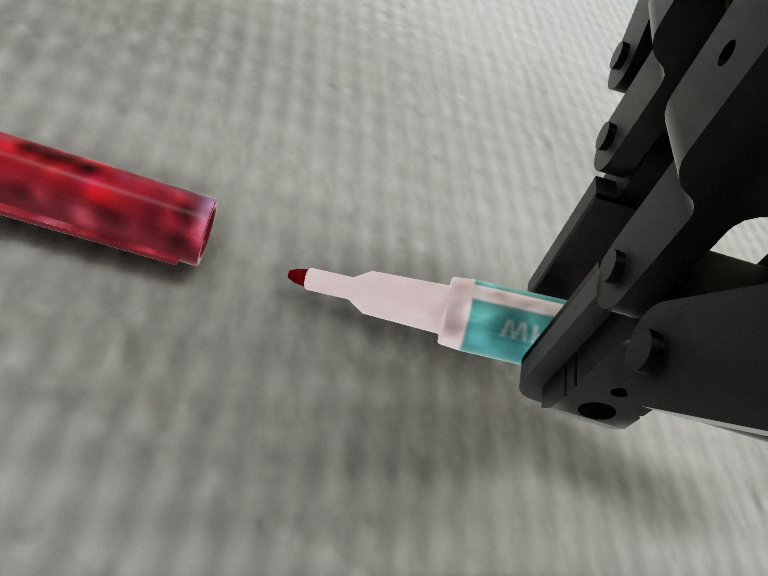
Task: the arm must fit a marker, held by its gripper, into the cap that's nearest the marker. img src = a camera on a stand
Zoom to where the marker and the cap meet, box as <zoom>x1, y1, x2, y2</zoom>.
<zoom>120, 120, 430, 430</zoom>
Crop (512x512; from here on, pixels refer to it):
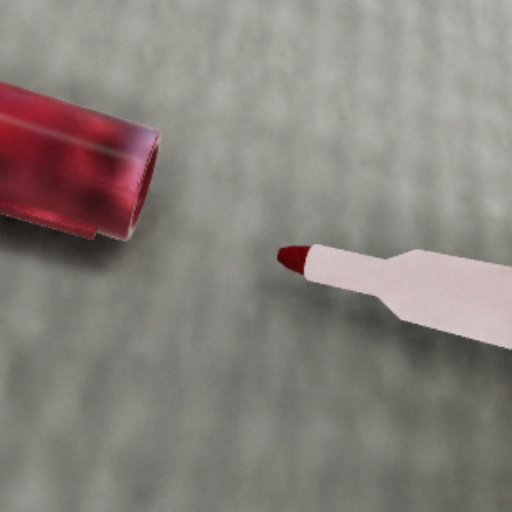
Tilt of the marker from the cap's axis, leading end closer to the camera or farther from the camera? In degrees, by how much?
21° farther
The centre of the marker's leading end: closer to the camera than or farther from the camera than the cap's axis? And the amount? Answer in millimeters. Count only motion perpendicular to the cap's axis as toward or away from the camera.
Unclear from this view: probably between 6 mm closer and 5 mm farther. I'd look again from closer, or from another side.
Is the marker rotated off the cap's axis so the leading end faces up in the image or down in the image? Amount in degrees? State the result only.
4° down
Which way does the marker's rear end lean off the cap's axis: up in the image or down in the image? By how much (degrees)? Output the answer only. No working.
4° up
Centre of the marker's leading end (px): (279, 254)
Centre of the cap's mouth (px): (145, 186)
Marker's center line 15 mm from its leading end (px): (381, 278)
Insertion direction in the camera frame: [-0.92, -0.28, -0.26]
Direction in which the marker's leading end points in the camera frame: [-0.97, -0.22, 0.10]
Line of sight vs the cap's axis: 86°
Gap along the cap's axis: 20 mm
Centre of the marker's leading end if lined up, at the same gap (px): (287, 230)
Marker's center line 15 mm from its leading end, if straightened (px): (379, 284)
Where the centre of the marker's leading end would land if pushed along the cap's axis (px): (137, 212)
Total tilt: 21°
